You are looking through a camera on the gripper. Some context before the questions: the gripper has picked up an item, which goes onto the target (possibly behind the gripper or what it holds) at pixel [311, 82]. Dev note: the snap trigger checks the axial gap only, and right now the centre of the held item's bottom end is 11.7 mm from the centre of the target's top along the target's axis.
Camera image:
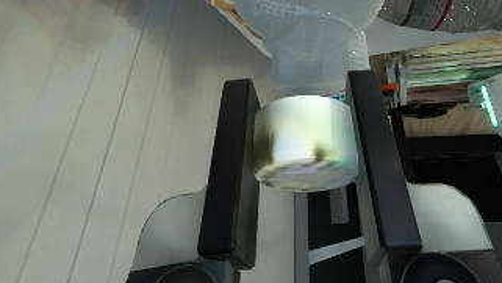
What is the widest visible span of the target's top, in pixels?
82 px
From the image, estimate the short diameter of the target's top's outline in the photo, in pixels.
30 px
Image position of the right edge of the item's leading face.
[355, 119]
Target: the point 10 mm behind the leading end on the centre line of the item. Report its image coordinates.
[306, 159]
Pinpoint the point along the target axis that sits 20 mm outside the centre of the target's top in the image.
[314, 155]
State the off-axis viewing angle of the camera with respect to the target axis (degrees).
69 degrees
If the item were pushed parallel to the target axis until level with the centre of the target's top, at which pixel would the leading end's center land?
[303, 80]
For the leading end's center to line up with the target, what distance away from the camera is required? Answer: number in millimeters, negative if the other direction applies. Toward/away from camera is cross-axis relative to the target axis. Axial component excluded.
+1.6
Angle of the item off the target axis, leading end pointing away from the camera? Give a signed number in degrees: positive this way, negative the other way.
+12
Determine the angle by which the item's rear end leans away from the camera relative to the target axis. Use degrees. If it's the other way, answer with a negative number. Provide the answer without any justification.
-12
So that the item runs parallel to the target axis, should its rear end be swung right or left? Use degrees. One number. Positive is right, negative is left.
-1
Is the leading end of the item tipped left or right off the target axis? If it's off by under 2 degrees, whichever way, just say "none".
none
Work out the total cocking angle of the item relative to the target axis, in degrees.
12 degrees
